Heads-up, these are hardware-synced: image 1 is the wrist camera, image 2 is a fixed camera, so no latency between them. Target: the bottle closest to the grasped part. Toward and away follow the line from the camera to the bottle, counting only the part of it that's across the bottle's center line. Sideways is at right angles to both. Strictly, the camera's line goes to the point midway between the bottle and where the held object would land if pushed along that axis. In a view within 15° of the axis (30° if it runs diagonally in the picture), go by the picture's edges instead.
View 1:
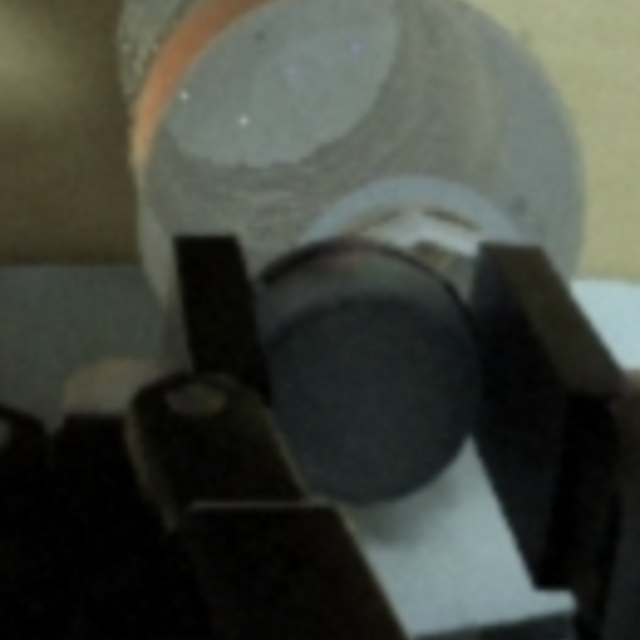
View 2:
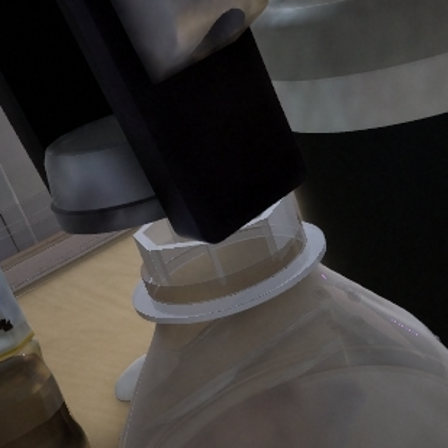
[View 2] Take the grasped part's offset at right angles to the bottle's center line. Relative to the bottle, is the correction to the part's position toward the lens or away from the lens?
Toward the lens
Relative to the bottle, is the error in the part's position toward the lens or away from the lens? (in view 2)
Away from the lens
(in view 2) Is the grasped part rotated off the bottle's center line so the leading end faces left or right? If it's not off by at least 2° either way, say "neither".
neither
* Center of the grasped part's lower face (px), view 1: (346, 361)
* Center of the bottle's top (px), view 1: (424, 328)
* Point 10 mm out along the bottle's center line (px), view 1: (443, 361)
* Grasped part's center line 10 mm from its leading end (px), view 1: (361, 395)
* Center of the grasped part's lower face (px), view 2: (154, 193)
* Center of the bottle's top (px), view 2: (211, 212)
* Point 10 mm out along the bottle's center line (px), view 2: (189, 152)
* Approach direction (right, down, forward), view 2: [0.24, 0.89, 0.40]
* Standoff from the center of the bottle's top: 3.9 mm
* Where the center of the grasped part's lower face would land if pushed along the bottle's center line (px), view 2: (163, 215)
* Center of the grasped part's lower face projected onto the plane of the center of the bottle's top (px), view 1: (341, 348)
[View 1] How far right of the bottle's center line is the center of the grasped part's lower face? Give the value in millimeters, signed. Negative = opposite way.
-9.6
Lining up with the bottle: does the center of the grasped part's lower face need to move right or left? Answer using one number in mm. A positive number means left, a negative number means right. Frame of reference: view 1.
-9.6
